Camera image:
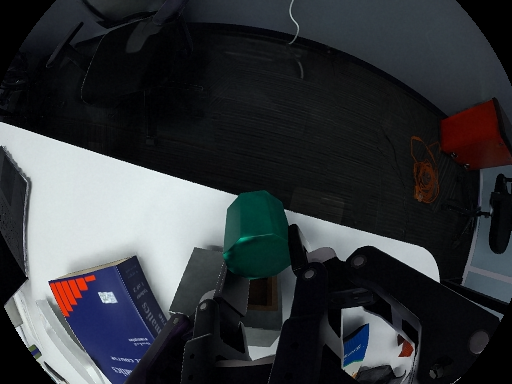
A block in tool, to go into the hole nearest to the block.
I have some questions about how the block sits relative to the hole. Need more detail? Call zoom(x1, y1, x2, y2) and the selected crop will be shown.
zoom(170, 180, 330, 340)
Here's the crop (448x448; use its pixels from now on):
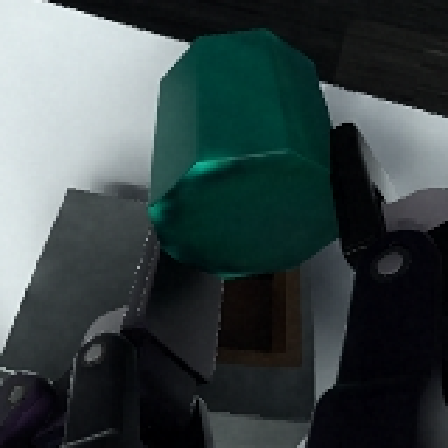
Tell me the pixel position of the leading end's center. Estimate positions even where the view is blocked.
[251, 206]
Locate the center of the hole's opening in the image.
[218, 286]
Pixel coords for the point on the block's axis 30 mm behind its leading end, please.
[238, 116]
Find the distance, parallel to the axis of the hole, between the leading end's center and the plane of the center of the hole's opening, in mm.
37.8 mm
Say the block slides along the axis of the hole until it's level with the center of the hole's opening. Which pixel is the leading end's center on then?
[230, 291]
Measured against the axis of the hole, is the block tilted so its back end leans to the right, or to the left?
left
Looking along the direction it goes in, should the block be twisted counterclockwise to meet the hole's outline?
No.
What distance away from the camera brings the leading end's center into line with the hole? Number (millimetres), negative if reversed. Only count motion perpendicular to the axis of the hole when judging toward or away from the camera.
1.0
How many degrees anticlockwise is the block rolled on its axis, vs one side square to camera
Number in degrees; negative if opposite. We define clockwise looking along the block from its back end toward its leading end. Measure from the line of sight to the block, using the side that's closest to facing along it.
-2
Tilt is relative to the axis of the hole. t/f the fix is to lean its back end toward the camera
false
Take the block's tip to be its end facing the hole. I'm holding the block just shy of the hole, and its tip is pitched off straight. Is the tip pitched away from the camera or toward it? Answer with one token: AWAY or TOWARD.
AWAY
